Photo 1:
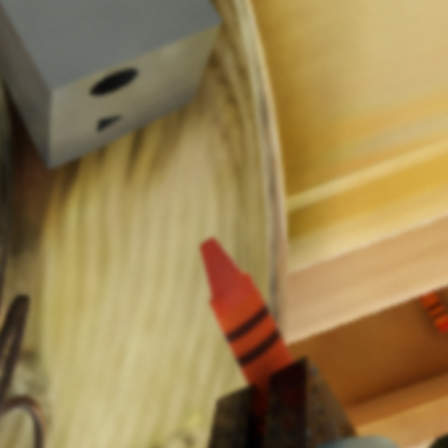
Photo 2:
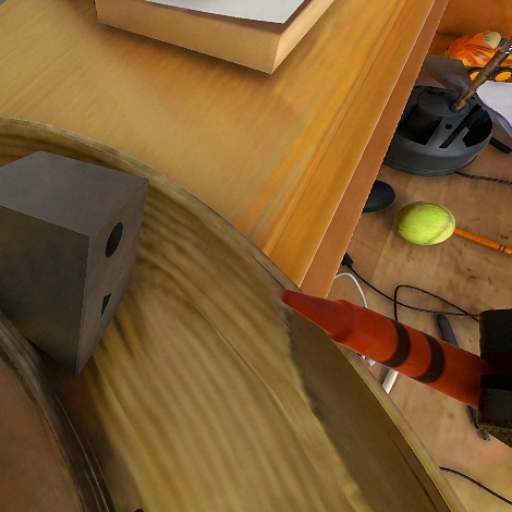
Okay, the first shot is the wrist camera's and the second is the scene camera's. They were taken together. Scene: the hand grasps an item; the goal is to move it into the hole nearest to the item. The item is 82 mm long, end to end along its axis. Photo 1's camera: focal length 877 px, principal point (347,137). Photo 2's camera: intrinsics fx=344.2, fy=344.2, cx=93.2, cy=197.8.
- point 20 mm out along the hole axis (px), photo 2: (203,269)
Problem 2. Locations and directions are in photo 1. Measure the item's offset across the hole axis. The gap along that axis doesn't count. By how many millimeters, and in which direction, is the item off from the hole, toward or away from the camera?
1 mm toward the camera
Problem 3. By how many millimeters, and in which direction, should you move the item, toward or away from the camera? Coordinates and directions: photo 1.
1 mm away from the camera
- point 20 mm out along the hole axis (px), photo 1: (166,171)
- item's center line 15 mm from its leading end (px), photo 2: (373,335)
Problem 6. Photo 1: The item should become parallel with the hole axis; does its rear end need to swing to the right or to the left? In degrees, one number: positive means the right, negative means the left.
4
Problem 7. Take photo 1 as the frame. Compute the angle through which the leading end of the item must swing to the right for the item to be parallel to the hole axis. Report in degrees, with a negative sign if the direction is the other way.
-4
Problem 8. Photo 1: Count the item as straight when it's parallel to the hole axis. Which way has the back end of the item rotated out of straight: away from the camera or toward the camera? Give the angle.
Away from the camera, 5°
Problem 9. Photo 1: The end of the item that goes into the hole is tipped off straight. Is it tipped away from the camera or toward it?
toward
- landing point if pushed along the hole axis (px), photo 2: (114,237)
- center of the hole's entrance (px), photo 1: (114,82)
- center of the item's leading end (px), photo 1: (205,239)
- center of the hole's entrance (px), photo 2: (114,239)
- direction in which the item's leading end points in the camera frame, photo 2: [-0.86, -0.37, 0.34]
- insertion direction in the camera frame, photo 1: [-0.53, -0.83, 0.18]
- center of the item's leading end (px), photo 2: (282,294)
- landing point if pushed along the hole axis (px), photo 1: (113,81)
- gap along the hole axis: 35 mm
